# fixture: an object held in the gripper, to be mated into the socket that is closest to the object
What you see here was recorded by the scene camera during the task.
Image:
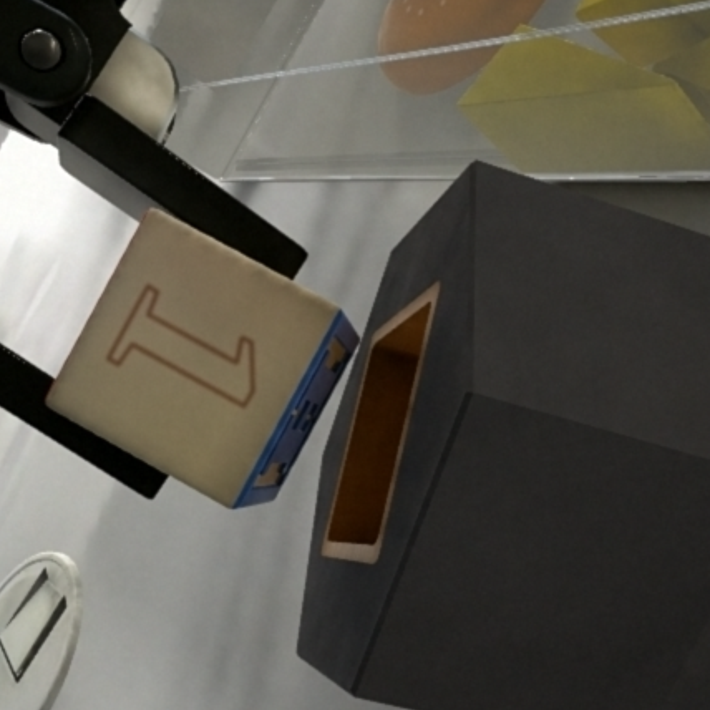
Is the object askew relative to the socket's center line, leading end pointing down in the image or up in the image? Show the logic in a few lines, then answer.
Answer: Leading end at x=305, y=416
30 mm back along its center line: x=130, y=321
If it were straight, that would be at x=100, y=361
The difference has a component of 47.3 px up in the image
At about 6.91 px/mm, that's 47.3 / 6.91 = 6.8 mm
Its back end leans asin(6.8 / 30) = 13° that way, so its leading end points down in the image
So: down
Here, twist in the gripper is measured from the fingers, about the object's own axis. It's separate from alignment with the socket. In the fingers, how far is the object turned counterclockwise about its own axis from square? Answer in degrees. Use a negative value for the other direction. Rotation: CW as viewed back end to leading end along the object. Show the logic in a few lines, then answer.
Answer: Across its leading end, its midline runs from x=255, y=509 to x=355, y=323
Square in the fingers, that would run from x=253, y=508 to x=356, y=326
So it's rolled about 7° clockwise
So: -7
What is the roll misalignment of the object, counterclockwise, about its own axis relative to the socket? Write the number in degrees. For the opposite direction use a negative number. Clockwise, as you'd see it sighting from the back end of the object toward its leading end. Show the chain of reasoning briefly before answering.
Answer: Across its leading end, its midline runs from x=255, y=509 to x=355, y=323
Matched to the socket, that would run from x=252, y=508 to x=356, y=327
So it's rolled about 10° clockwise
So: -10
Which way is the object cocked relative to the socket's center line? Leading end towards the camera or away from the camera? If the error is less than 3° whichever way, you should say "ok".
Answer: towards
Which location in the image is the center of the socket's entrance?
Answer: x=374, y=431
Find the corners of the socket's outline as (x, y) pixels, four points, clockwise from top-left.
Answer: x=372, y=344, x=433, y=296, x=376, y=545, x=325, y=543
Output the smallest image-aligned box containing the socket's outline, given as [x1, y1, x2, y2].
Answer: [325, 296, 433, 545]
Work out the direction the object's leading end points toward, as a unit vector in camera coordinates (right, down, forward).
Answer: [0.87, 0.47, -0.12]
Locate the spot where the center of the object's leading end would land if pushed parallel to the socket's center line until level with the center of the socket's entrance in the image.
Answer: x=373, y=434
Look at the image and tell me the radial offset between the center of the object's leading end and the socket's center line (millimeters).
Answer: 0.5 mm
